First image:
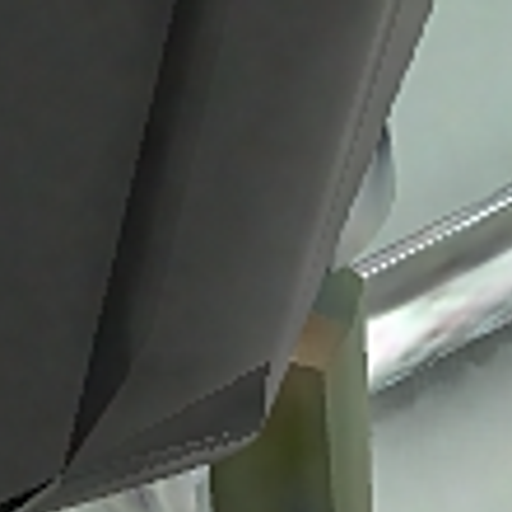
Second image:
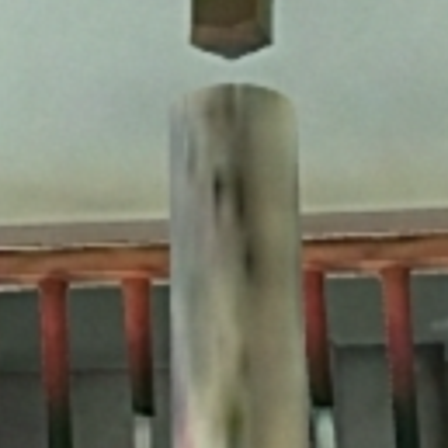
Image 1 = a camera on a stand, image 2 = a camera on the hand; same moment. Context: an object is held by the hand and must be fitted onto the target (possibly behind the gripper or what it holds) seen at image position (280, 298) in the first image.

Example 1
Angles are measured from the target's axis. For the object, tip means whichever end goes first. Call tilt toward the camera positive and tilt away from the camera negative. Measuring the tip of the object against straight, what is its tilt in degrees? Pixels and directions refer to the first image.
-5.8°
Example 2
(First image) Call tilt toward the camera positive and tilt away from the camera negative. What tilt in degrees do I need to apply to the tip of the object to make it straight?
+5.8°
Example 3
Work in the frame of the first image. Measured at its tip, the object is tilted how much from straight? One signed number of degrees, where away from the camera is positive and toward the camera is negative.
+5.8°
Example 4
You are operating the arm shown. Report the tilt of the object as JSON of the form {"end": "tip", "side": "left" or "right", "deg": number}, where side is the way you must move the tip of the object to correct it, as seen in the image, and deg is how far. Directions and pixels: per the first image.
{"end": "tip", "side": "left", "deg": 4.4}
